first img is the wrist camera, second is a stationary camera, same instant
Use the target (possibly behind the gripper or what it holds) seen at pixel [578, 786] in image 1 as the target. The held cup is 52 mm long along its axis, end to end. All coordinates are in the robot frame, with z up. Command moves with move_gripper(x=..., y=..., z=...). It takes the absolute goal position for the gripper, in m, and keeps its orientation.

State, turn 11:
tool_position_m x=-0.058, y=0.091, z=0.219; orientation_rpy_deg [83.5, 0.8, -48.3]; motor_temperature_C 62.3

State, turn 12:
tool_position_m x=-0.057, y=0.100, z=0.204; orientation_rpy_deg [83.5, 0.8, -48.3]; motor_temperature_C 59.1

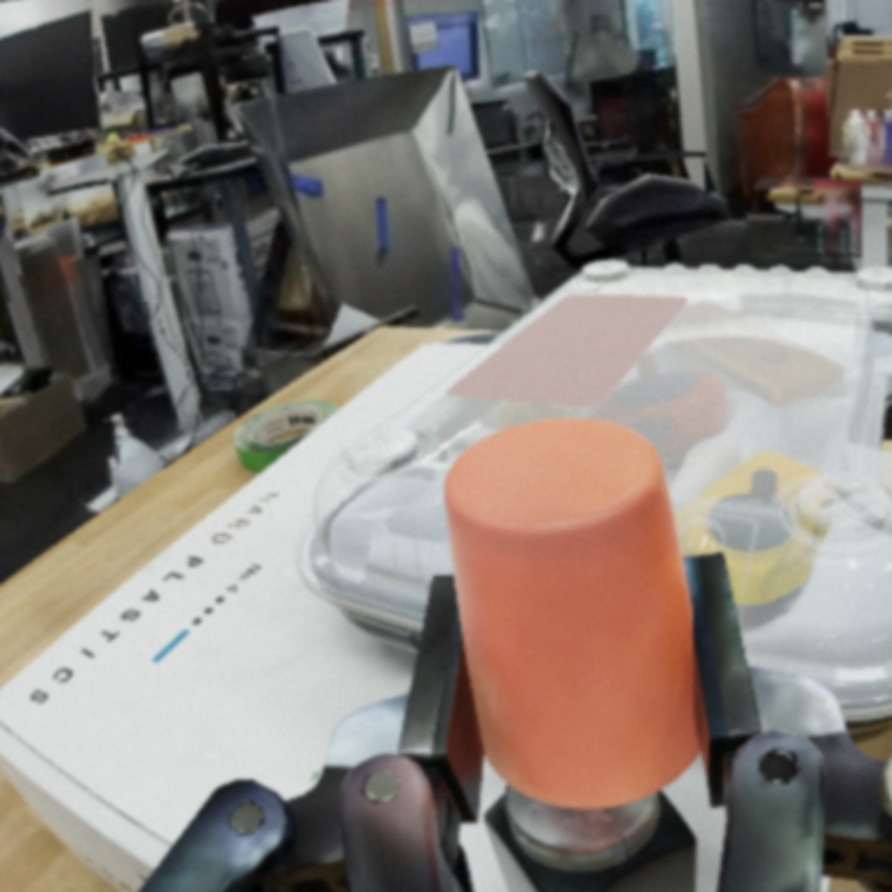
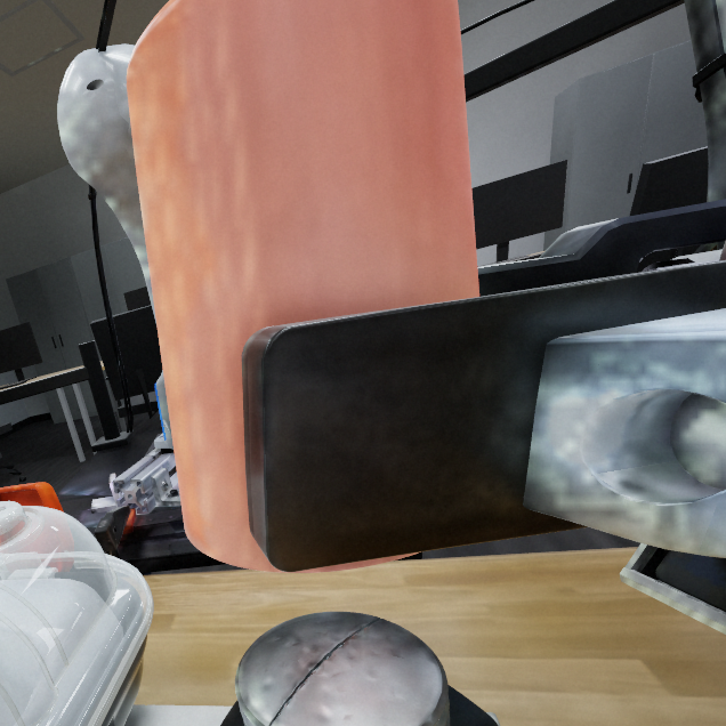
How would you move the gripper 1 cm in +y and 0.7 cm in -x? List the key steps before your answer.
Now at x=-0.057, y=0.100, z=0.204
Move by x=-0.007, y=0.010, z=0.000
x: -0.057 - 0.007 = -0.064
y: 0.100 + 0.010 = 0.110
z: 0.204 + 0.000 = 0.204
Answer: move_gripper(x=-0.064, y=0.110, z=0.204)
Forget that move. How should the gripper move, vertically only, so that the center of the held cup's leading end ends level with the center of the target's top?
move_gripper(x=-0.057, y=0.100, z=0.180)
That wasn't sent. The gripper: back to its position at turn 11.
move_gripper(x=-0.058, y=0.091, z=0.219)
